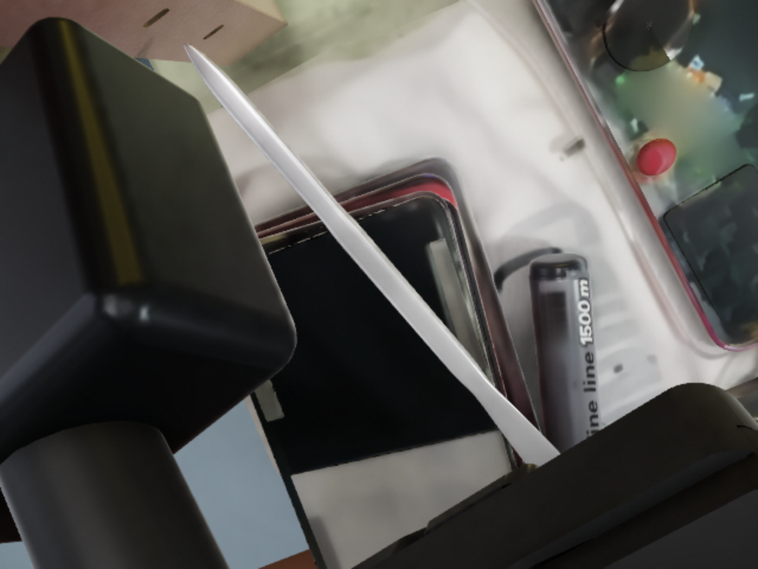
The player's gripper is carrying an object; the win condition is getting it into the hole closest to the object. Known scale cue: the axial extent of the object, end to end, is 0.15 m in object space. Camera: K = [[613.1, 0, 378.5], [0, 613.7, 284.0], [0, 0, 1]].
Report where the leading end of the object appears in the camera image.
(185, 43)
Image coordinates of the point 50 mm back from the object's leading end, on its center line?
(339, 222)
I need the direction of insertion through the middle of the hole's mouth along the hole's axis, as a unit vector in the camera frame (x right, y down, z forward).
[-0.53, -0.81, -0.24]
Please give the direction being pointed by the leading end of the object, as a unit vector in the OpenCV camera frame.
[-0.64, -0.74, -0.21]
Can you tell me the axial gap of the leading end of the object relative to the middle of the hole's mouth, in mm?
6.4 mm
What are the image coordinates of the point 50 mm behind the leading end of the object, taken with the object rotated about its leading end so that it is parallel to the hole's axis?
(316, 238)
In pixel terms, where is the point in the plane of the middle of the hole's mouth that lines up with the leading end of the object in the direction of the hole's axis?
(166, 15)
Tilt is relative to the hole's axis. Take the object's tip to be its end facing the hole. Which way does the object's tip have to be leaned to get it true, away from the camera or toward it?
Toward
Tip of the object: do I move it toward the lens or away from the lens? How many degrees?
Toward the lens, 2°
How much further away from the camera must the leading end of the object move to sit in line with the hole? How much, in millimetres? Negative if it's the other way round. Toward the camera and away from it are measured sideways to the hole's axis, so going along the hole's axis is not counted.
-2.5
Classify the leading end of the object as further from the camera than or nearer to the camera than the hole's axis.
further
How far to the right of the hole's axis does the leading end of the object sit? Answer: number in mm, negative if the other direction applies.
2.0
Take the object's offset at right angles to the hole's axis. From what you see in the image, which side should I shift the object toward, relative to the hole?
The left
